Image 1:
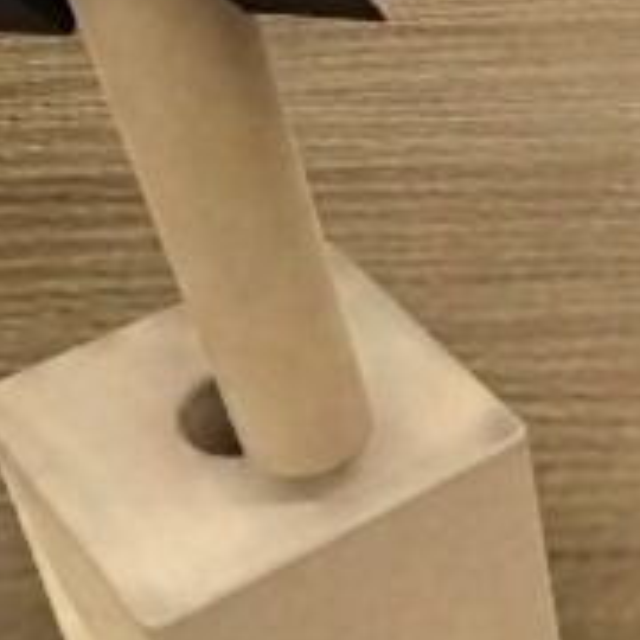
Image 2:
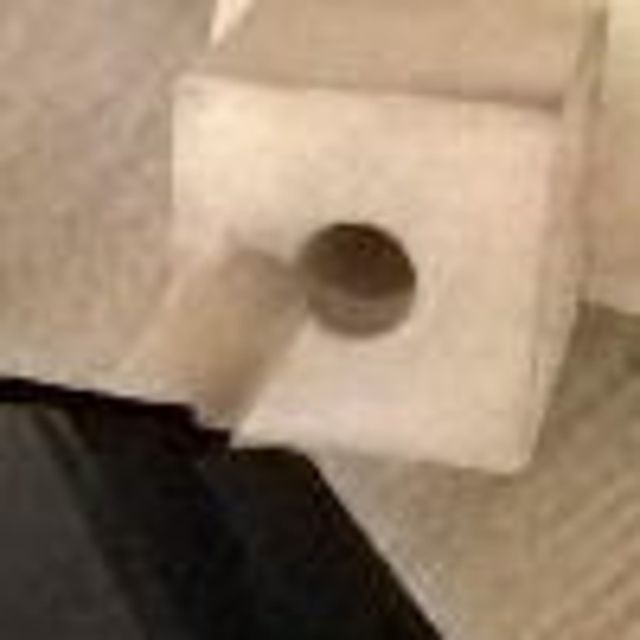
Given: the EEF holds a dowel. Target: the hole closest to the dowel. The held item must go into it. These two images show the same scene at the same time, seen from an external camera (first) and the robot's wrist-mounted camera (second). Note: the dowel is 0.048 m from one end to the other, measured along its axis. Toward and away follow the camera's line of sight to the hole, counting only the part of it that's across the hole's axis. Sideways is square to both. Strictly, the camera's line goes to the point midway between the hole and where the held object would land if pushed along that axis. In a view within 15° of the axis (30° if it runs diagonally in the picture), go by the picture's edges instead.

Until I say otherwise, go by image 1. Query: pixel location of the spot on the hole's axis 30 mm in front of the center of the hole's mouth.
(124, 62)

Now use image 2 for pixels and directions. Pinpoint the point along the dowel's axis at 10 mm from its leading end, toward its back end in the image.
(211, 354)

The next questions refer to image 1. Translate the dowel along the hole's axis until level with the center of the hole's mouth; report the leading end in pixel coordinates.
(316, 453)

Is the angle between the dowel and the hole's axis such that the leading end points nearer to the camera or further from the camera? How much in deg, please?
0.7° further

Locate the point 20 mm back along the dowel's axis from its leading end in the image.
(237, 217)

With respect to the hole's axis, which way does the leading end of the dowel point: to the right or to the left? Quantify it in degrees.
0.8° right

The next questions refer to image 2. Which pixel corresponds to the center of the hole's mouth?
(354, 282)

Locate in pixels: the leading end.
(250, 301)

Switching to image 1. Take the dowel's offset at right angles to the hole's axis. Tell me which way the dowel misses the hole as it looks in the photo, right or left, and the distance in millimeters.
Right, 3.7 millimeters

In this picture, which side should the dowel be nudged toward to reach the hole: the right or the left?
It should be nudged toward the left.

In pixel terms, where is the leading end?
(309, 432)

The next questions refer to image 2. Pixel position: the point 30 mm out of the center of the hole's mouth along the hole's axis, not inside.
(247, 469)

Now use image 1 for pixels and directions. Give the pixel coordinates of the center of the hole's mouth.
(244, 407)

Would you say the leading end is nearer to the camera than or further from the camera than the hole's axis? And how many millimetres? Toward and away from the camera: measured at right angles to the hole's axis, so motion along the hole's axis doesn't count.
6.8 mm nearer

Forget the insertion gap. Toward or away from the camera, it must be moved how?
Away from the camera

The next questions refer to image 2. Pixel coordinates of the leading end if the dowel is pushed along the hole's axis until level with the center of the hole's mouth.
(257, 289)

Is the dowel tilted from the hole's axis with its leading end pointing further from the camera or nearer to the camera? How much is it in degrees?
0.7° further

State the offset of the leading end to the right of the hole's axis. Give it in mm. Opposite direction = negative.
-6.0

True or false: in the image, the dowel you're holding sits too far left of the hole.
True
